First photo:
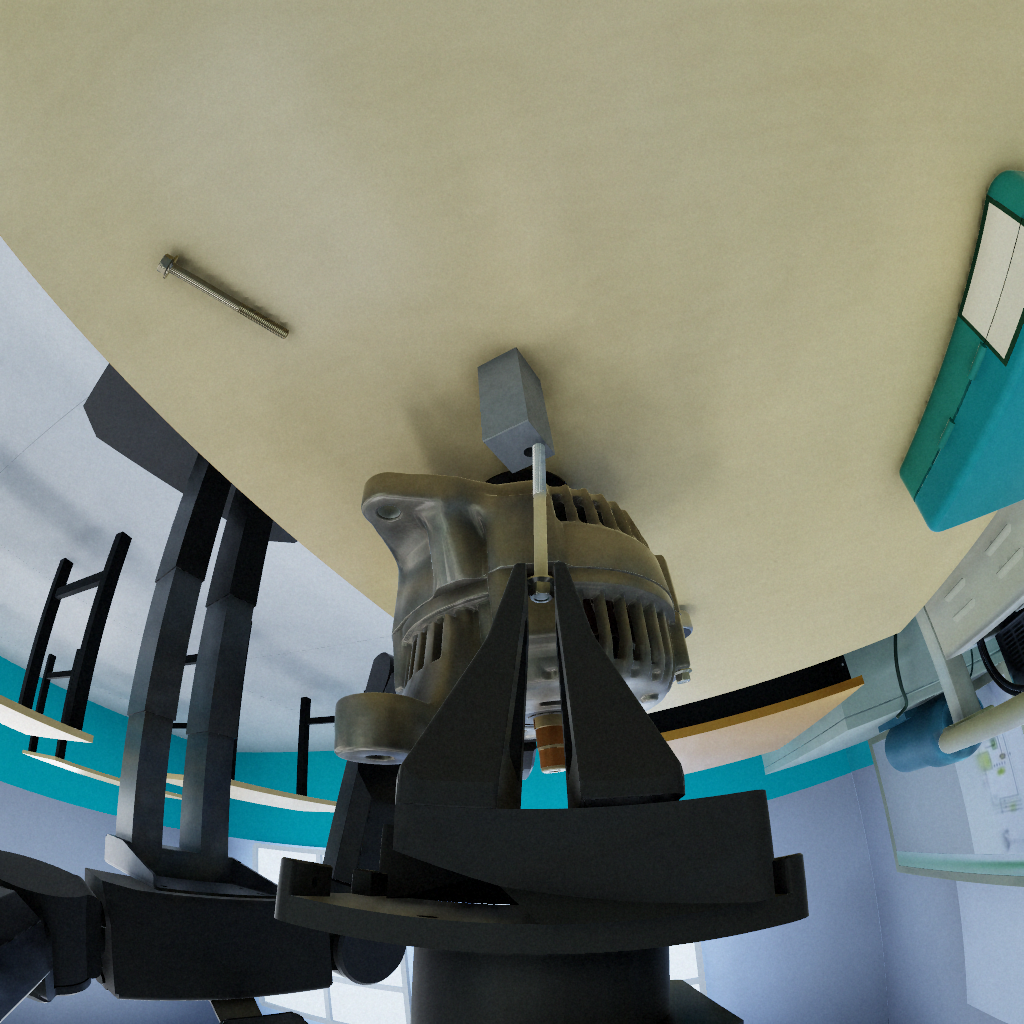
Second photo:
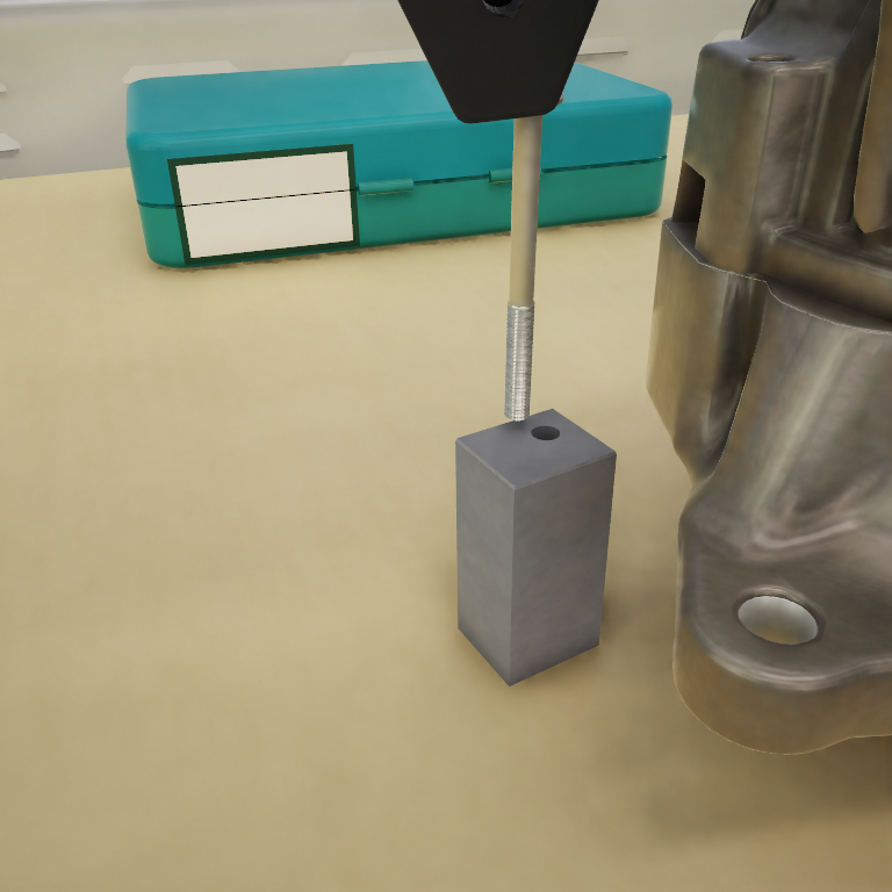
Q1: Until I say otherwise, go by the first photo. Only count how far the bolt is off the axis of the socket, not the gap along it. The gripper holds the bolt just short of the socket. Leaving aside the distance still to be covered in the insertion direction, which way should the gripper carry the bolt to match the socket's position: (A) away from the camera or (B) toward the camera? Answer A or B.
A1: A
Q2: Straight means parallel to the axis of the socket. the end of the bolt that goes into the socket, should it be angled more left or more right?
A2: left
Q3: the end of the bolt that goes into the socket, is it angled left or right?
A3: right
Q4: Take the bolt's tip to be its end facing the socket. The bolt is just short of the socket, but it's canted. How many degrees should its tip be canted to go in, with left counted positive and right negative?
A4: +6.0°
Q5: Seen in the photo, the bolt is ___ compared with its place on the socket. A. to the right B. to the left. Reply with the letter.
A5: A
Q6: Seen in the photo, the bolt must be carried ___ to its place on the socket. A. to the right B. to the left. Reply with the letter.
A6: B
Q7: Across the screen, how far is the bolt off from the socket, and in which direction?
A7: 3.4 mm to the right
